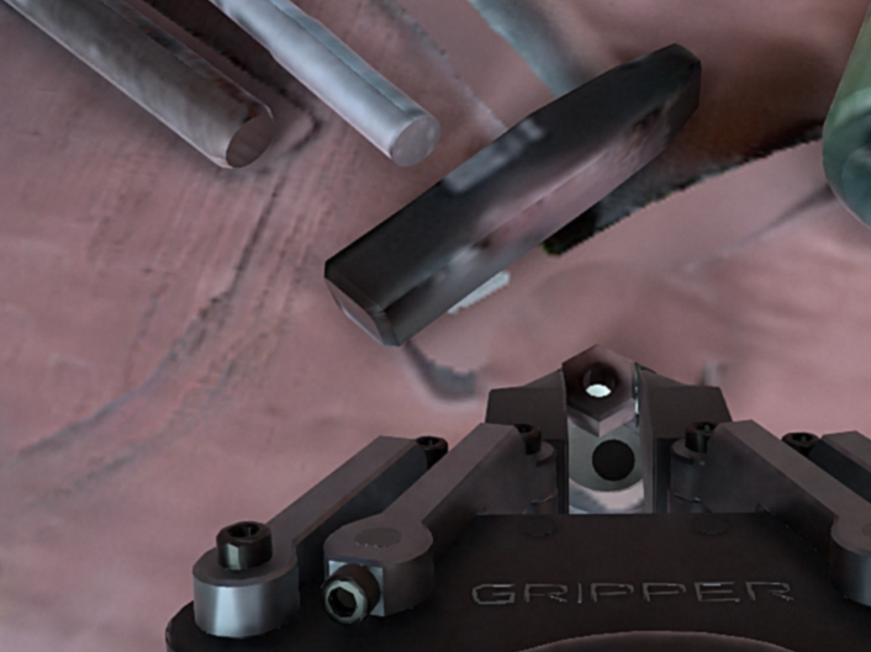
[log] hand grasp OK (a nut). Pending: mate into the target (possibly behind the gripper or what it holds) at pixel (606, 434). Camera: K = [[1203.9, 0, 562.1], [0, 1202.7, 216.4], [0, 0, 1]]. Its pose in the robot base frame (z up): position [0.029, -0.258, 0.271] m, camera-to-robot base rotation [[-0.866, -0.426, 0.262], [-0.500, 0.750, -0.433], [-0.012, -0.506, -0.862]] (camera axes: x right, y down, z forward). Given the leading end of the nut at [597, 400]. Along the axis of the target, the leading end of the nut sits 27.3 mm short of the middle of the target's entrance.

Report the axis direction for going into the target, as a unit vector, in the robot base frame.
[0.00, 0.00, -1.00]
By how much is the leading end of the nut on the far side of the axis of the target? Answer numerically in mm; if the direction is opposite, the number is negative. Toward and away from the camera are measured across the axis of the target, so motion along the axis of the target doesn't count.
-3
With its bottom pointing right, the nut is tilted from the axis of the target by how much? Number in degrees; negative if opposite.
0
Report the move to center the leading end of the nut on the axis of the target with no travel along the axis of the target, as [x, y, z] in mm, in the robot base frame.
[-0.4, -3.7, 0.0]
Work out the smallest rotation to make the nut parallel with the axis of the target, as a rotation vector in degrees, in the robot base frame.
[0, 0, 0]
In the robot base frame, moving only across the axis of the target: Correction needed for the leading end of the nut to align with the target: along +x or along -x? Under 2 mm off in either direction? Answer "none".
none
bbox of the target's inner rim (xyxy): [547, 380, 664, 491]
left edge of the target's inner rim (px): [547, 431]
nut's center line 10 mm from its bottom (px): [598, 380]
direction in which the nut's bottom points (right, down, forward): [0.01, 0.51, 0.86]
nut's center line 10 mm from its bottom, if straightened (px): [598, 380]
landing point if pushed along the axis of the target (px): [596, 448]
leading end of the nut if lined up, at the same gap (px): [608, 386]
